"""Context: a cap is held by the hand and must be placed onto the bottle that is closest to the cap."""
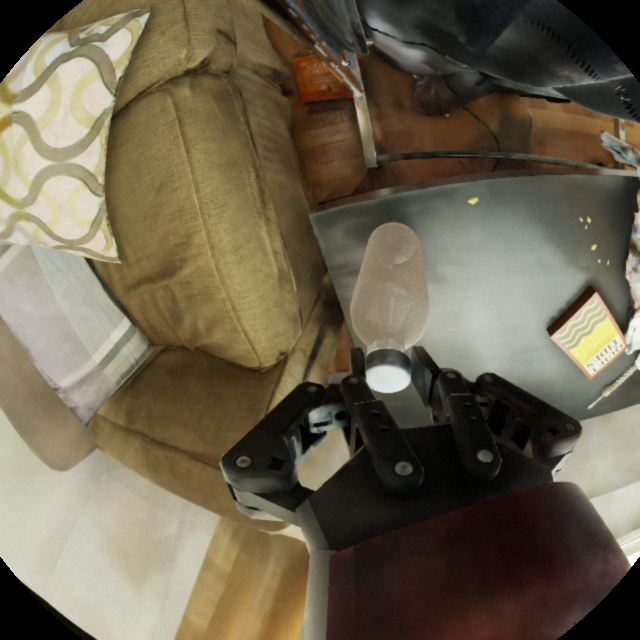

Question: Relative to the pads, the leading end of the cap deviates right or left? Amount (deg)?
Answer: right, 12.0°
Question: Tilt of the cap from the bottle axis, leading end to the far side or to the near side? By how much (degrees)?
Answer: near side, 4.9°
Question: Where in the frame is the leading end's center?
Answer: (387, 363)
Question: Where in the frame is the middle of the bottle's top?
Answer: (384, 361)
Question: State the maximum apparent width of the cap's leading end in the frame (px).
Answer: 47 px
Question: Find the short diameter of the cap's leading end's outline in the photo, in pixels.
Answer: 30 px
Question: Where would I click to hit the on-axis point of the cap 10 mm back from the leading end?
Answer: (386, 376)
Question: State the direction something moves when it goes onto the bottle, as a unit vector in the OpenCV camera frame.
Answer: [0.24, -0.60, 0.76]
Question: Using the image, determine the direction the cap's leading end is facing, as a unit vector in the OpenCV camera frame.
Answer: [0.24, -0.67, 0.71]
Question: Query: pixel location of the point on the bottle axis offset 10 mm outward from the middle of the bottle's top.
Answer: (383, 372)
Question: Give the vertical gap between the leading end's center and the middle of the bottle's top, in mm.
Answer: 2.2 mm
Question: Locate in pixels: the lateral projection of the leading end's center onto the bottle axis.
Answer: (384, 363)
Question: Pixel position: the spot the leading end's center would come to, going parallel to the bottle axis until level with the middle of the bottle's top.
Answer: (387, 361)
